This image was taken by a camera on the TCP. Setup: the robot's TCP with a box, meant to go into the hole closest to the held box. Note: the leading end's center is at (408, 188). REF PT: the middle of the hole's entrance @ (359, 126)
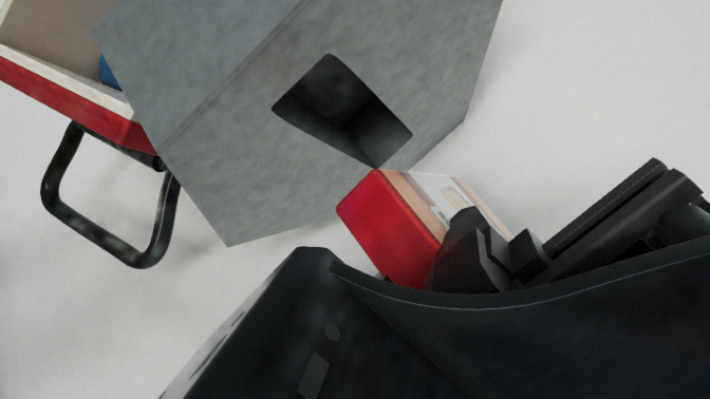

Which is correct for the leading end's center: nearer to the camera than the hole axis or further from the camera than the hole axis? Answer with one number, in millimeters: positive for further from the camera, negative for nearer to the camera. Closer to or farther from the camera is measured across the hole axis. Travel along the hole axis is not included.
8
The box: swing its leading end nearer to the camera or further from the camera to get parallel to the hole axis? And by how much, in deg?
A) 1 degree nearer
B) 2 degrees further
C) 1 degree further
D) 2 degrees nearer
B
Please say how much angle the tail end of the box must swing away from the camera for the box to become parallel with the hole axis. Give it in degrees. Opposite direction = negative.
-2
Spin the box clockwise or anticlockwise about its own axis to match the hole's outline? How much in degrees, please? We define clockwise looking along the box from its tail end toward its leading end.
Clockwise, 11 degrees
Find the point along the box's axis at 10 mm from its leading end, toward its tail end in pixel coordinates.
(427, 210)
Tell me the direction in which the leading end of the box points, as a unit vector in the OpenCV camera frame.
[-0.59, -0.73, 0.34]
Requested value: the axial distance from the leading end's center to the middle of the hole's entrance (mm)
26 mm
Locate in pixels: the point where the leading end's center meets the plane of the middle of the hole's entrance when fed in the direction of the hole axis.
(365, 135)
